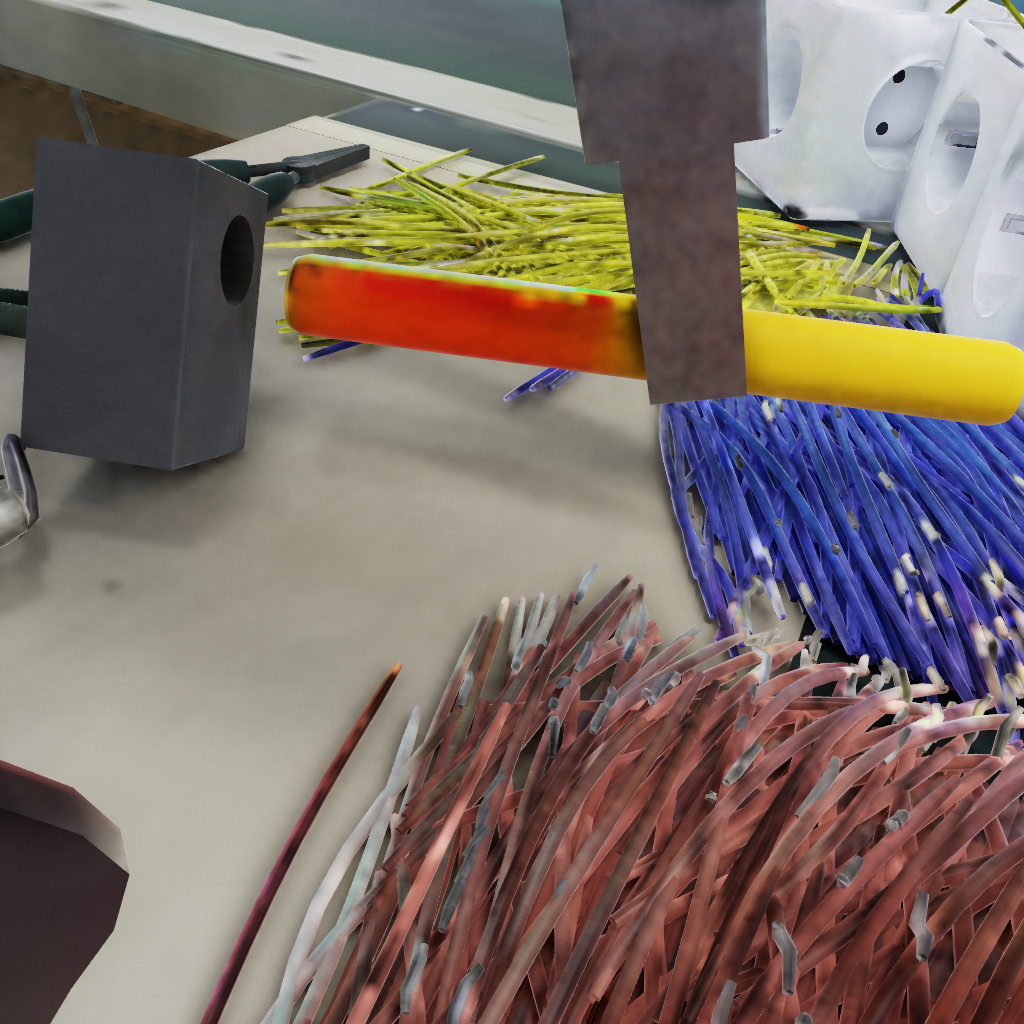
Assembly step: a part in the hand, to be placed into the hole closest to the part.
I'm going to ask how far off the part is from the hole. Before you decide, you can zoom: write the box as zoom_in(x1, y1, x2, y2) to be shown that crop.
zoom_in(130, 30, 590, 490)
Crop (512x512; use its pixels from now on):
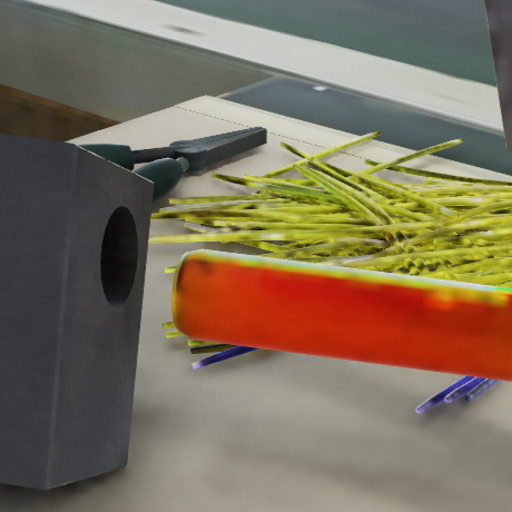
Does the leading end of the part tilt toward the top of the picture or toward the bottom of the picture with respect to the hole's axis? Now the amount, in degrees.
1° down
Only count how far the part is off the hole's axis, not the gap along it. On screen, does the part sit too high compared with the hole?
No
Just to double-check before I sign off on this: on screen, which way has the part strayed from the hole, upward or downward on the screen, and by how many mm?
Downward, 4.8 mm
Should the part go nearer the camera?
Yes
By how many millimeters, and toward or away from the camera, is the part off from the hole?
3.5 mm away from the camera.
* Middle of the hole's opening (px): (120, 257)
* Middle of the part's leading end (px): (184, 293)
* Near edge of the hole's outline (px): (100, 253)
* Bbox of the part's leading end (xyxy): [170, 250, 197, 335]
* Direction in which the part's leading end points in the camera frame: [-0.99, -0.14, 0.07]
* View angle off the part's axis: 72°
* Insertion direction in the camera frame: [-0.99, -0.16, 0.06]
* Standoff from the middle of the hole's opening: 11.9 mm
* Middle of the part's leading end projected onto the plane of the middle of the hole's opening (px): (124, 284)
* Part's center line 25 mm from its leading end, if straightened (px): (312, 311)
